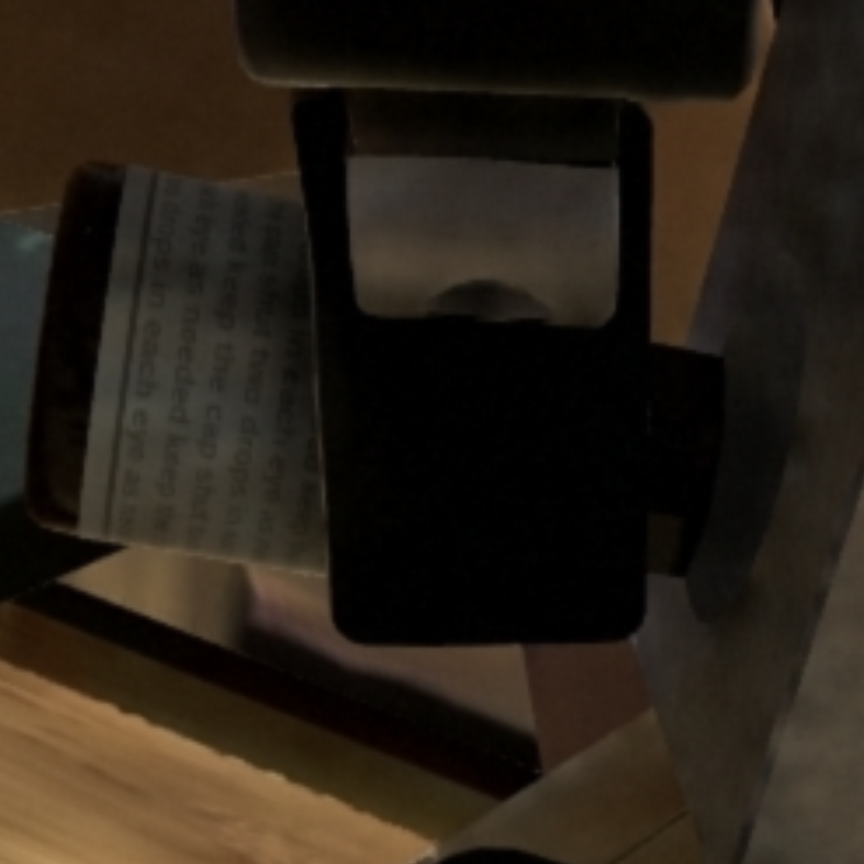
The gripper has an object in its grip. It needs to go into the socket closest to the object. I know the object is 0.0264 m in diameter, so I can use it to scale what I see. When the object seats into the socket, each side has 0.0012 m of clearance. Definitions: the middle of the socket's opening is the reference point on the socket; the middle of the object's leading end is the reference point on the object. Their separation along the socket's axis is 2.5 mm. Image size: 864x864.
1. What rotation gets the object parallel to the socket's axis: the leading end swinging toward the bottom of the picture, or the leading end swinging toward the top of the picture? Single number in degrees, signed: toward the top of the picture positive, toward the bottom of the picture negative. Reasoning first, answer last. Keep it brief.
Leading end at [697, 464]
30 mm back along its center line: [296, 388]
If it were straight, that would be at [300, 368]
The difference has a component of 20.7 px toward the bottom of the picture
At about 13.86 px/mm, that's 20.7 / 13.86 = 1.5 mm
Its tail end leans asin(1.5 / 30) = 3° that way, so its leading end points toward the top of the picture
Answer: -3
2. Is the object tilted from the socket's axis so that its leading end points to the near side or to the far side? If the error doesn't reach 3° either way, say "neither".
neither
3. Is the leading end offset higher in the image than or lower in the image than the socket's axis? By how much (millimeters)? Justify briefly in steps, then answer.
Leading end at [697, 464], socket at [741, 438]
Gap along the axis ≈ 2.5 mm
Pushed straight in, it lands at [728, 472]
Its miss has a component of 35.8 px toward the bottom of the picture
Scale that way ≈ 13.06 px/mm
Offset = 35.8 / 13.06 = 2.7 mm
Answer: 2.7 mm lower
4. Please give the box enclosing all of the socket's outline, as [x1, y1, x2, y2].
[684, 252, 806, 622]
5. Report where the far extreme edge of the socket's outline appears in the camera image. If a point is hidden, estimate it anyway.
[700, 429]
